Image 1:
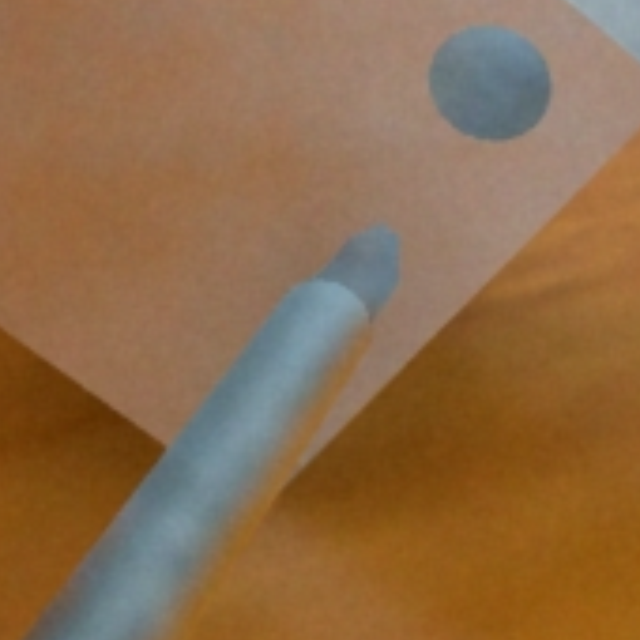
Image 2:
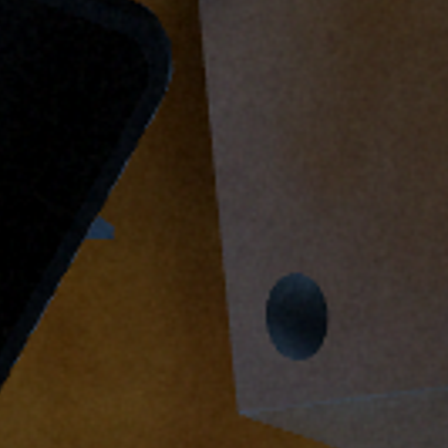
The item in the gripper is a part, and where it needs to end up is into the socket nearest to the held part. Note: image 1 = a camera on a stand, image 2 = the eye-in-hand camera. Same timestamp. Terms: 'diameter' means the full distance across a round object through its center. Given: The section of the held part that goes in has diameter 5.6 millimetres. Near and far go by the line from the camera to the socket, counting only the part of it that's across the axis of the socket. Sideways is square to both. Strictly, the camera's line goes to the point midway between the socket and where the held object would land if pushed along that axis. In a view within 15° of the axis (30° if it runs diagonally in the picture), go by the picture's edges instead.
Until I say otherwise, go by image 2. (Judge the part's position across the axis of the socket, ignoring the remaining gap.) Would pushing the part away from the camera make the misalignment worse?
No
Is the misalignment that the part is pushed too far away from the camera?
No
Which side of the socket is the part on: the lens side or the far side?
the lens side
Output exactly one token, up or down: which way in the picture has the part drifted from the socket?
up
